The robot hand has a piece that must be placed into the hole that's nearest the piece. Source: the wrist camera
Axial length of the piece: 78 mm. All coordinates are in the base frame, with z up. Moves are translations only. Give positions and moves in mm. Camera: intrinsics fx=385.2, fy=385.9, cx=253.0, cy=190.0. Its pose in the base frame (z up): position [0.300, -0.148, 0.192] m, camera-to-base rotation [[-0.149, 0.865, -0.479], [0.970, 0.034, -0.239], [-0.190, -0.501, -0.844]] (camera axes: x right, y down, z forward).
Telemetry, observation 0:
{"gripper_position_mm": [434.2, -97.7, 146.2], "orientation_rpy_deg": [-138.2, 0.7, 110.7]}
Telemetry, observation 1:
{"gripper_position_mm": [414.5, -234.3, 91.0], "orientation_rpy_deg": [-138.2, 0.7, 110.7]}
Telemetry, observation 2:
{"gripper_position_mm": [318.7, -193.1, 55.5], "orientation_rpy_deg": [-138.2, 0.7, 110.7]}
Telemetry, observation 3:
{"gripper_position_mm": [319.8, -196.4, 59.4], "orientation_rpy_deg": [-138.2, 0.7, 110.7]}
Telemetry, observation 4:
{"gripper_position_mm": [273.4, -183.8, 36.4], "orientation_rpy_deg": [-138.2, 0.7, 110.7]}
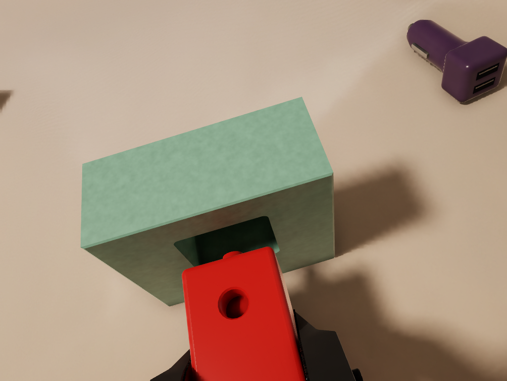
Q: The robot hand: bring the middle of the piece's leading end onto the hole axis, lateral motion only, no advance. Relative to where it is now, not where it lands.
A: [-0.1, 0.3, 2.4]
